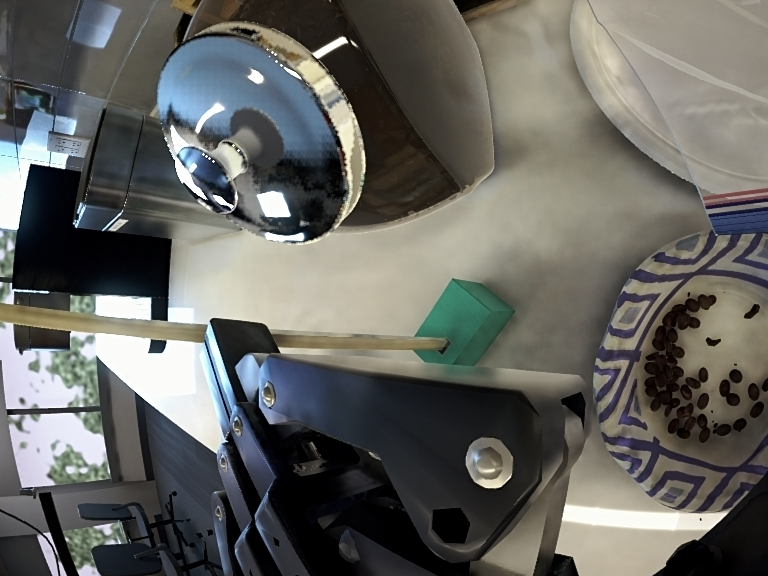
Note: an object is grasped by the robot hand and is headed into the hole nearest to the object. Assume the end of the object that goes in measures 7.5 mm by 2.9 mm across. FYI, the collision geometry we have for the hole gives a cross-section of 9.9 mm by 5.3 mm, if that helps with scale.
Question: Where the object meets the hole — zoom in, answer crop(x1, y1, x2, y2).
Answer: crop(400, 290, 500, 390)
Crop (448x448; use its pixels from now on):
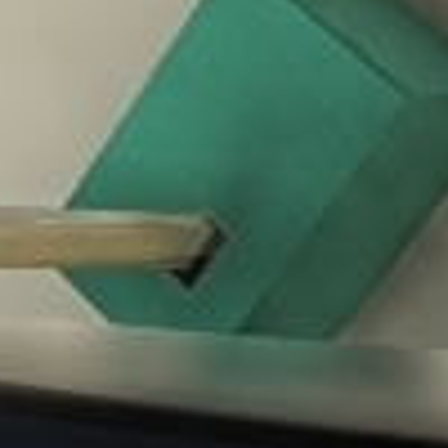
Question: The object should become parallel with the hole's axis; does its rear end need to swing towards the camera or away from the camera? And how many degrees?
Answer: towards, 3.9°
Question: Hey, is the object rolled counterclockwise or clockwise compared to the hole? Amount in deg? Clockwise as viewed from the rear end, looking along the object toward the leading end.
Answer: counterclockwise, 0.6°
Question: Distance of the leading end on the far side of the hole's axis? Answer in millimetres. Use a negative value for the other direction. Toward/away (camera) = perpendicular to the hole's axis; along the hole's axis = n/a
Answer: -2.1
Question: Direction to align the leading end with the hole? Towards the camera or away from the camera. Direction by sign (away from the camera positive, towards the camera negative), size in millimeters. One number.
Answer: 2.1
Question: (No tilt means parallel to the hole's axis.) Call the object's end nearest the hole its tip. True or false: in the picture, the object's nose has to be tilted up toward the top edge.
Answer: True
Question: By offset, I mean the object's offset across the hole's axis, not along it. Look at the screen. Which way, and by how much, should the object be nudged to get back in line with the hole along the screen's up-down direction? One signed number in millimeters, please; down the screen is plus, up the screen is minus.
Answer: +1.3 mm
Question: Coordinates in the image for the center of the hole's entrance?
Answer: (195, 251)
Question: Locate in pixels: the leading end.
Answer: (193, 242)
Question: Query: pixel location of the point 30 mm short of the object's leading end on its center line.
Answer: (49, 240)
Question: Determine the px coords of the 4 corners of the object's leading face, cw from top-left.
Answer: (201, 213), (215, 227), (185, 270), (171, 256)
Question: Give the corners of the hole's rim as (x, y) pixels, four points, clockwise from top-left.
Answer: (202, 210), (229, 236), (189, 292), (162, 266)
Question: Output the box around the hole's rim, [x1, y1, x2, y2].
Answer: [162, 210, 229, 292]
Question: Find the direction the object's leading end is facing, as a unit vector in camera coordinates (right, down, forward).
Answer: [0.68, 0.12, 0.72]
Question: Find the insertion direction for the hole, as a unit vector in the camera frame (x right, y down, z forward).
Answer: [0.62, 0.06, 0.78]
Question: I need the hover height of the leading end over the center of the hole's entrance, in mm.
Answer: 4.0 mm
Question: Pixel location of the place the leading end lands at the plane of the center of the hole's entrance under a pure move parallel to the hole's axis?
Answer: (207, 239)
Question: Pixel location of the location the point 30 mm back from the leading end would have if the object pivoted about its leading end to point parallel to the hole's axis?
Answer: (66, 260)
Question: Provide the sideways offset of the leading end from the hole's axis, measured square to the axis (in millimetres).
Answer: 2.5 mm
